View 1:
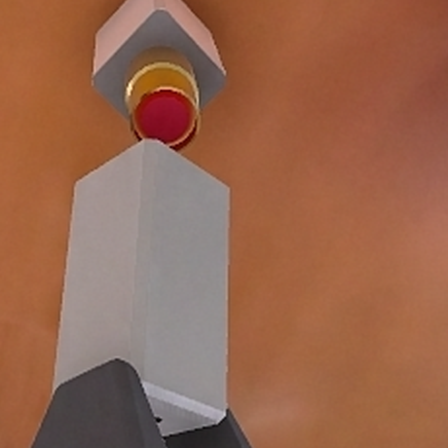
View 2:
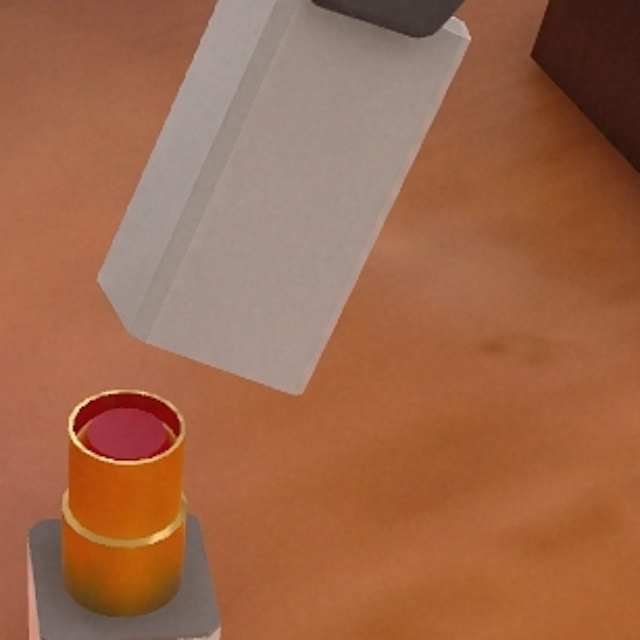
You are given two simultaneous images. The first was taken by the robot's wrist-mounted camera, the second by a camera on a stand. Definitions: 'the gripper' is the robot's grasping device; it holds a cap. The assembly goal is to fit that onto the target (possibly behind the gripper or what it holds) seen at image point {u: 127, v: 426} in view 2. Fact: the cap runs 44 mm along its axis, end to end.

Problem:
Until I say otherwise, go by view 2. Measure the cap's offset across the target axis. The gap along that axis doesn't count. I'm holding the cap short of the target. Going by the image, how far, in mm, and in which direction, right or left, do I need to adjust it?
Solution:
7 mm, left

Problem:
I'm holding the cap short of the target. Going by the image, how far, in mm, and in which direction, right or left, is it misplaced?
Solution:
7 mm, right

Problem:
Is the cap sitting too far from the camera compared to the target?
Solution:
Yes

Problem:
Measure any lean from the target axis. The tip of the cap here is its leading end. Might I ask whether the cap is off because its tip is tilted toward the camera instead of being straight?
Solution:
Yes

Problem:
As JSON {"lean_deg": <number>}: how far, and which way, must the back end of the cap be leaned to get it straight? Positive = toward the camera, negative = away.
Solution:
{"lean_deg": 22.7}

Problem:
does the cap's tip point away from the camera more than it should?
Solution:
no

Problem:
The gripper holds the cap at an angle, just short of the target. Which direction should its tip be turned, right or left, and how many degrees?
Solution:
Right, 20.8 degrees

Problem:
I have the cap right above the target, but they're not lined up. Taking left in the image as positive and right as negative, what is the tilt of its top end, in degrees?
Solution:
-20.8°

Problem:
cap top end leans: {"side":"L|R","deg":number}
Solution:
{"side":"R","deg":20.8}
